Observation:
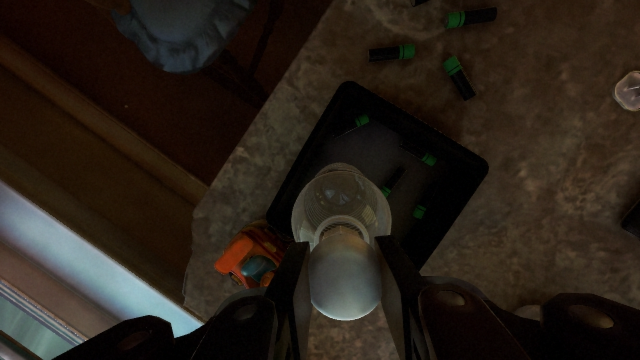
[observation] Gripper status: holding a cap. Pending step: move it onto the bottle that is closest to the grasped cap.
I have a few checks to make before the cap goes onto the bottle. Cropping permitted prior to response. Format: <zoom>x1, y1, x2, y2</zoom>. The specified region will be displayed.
<zoom>280, 200, 420, 340</zoom>
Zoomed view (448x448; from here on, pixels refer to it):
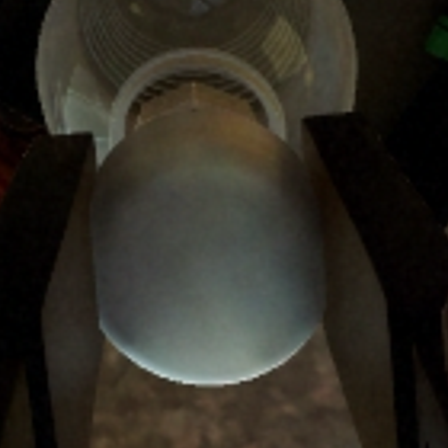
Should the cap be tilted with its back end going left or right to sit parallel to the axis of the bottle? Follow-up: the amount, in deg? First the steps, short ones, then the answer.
Leading end at (202, 222)
10 mm back along its center line: (206, 268)
If it were straight, that would be at (204, 269)
The difference has a component of 1.7 px right
At about 9.85 px/mm, that's 1.7 / 9.85 = 0.2 mm
Its back end leans asin(0.2 / 10) = 1° that way, so its leading end points left
=> Left, 1 deg
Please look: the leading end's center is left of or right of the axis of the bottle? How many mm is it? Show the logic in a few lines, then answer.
Leading end at (202, 222), bottle at (198, 172)
Gap along the axis ≈ 20.5 mm
Pushed straight on, it lands at (199, 152)
Its miss has a component of 2.0 px right
Scale that way ≈ 7.15 px/mm
Offset = 2.0 / 7.15 = 0.3 mm
=> Right, 0.3 mm
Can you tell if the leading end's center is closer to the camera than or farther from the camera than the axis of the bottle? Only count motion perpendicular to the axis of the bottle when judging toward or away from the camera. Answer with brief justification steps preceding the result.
Leading end at (202, 222), bottle at (198, 172)
Gap along the axis ≈ 20.5 mm
Pushed straight on, it lands at (199, 152)
Its miss has a component of 20.4 px closer to the camera
Scale that way ≈ 6.83 px/mm
Offset = 20.4 / 6.83 = 3.0 mm
=> Closer
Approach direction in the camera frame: [0.07, -0.12, 0.99]
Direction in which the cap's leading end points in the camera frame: [0.05, -0.11, 0.99]
